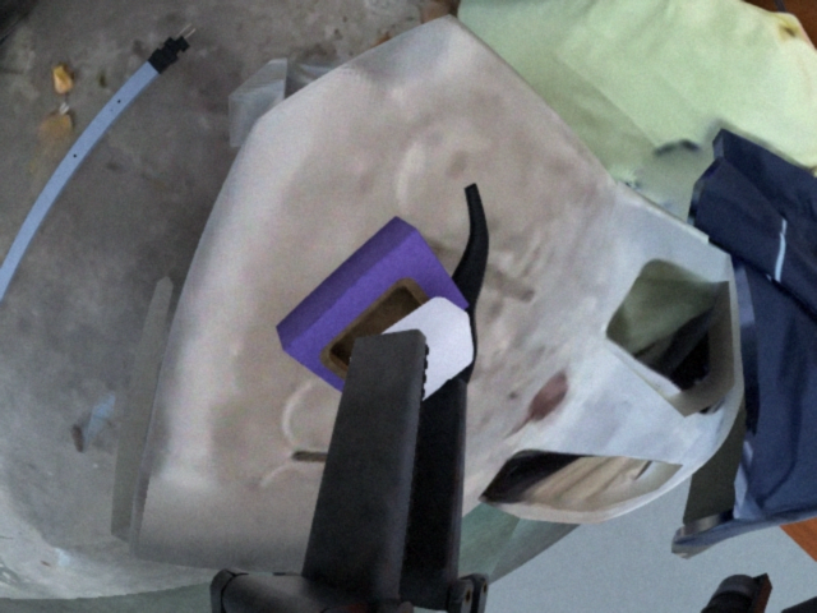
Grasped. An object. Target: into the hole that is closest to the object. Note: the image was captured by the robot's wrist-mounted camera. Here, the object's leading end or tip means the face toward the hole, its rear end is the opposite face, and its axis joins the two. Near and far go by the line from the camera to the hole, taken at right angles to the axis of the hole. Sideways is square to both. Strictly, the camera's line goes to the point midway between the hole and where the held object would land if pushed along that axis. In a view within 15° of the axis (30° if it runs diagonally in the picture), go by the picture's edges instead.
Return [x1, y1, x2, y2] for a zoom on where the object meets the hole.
[240, 170, 500, 430]
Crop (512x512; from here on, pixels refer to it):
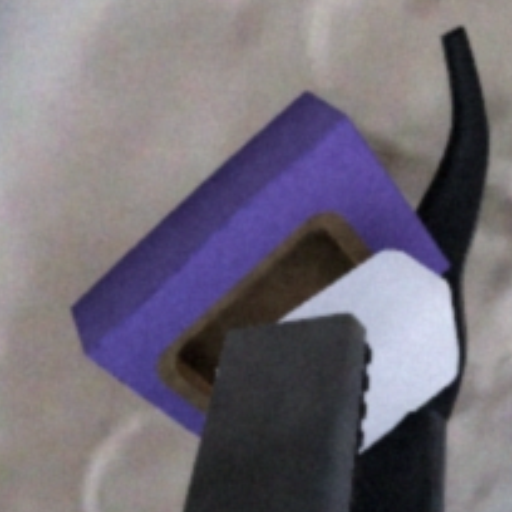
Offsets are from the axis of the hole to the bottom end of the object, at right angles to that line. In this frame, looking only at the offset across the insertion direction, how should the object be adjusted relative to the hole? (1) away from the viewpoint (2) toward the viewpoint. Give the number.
1
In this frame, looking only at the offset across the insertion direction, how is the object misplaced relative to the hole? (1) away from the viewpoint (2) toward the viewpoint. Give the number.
2
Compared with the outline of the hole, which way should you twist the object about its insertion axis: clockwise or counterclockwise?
Twist it counterclockwise.
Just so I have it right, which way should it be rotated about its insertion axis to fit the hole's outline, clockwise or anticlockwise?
Anticlockwise
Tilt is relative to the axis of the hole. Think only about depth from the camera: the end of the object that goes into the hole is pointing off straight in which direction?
Toward the camera
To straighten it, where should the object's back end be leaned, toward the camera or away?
It should be leaned toward the camera.
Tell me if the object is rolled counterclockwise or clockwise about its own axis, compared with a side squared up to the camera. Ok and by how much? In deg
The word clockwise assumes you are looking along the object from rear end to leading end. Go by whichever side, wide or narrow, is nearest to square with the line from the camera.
18° clockwise
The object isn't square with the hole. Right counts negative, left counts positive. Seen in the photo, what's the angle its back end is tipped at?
-7°
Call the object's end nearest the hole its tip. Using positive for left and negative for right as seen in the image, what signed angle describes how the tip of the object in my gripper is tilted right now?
7°
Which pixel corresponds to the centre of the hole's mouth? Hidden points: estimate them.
[281, 329]
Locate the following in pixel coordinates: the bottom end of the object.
[319, 347]
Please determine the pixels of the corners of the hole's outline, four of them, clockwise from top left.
[164, 363], [322, 218], [387, 298], [245, 426]
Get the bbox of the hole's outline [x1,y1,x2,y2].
[164, 218, 387, 426]
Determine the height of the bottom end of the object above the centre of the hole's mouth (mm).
18.6
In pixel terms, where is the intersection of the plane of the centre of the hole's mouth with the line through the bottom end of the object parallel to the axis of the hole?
[278, 295]
